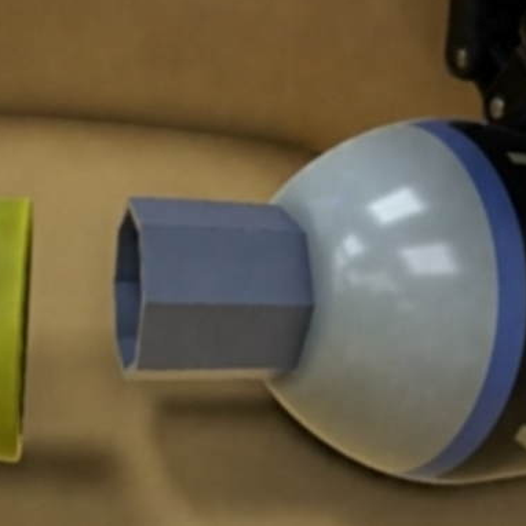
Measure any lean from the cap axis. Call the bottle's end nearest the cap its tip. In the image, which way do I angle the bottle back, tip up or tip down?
Tip up
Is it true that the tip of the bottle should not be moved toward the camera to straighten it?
Yes
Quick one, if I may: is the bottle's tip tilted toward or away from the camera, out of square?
Toward
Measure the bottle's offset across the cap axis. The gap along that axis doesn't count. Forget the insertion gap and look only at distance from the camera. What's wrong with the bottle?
Too far from the camera.
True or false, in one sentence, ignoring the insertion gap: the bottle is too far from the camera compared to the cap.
True, it is too far from the camera.
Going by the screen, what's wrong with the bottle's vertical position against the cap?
It's high
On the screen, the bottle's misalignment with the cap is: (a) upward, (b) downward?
(a) upward
